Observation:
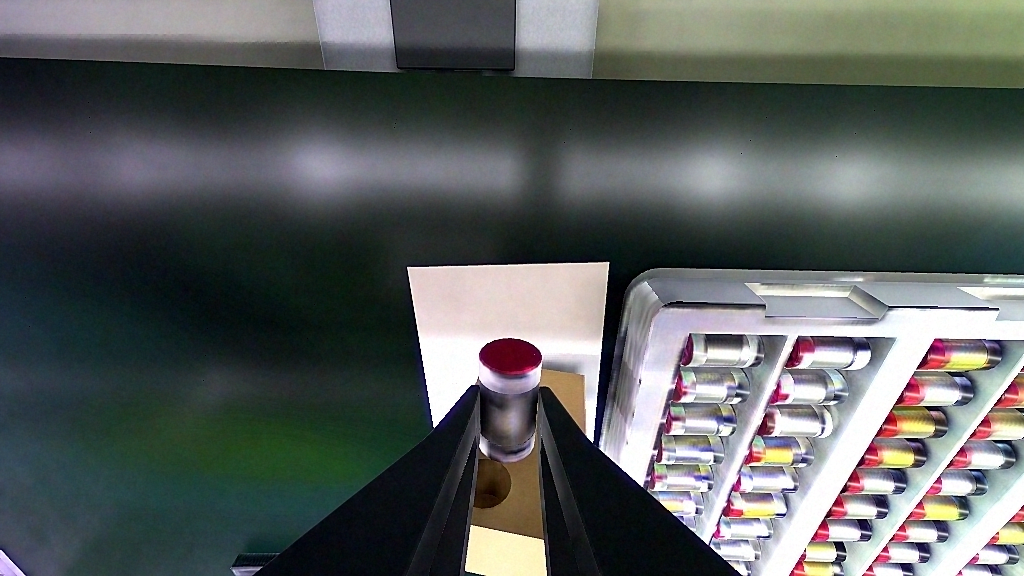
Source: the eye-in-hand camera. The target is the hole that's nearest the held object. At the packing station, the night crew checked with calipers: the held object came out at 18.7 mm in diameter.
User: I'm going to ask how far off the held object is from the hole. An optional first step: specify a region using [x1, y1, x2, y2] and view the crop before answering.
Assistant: [350, 320, 590, 560]
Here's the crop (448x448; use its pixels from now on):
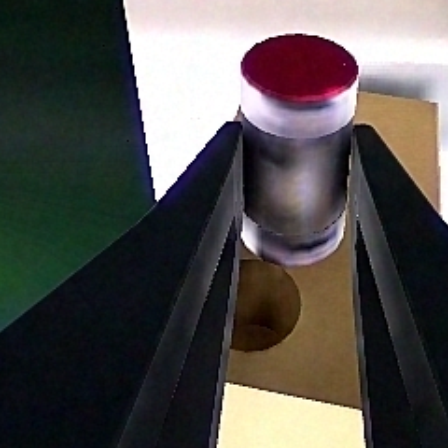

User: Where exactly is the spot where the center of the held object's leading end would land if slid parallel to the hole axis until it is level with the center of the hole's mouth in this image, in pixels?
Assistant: (285, 304)

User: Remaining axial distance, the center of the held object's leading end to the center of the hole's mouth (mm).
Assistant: 21 mm

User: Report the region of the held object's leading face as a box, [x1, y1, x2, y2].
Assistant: [238, 186, 344, 269]

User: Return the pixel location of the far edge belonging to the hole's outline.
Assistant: (254, 258)

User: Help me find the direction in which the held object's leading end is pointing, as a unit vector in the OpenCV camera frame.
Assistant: [-0.05, 0.92, 0.39]

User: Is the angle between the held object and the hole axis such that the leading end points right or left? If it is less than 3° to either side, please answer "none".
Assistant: none

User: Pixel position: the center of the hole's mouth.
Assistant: (250, 302)

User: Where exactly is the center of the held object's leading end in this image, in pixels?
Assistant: (291, 224)

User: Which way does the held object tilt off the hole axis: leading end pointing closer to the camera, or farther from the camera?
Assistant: Closer

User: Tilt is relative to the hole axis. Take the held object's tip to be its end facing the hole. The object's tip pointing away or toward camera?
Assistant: toward

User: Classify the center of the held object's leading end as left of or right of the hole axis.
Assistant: Right

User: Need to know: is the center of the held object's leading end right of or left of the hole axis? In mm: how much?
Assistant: 7 mm right
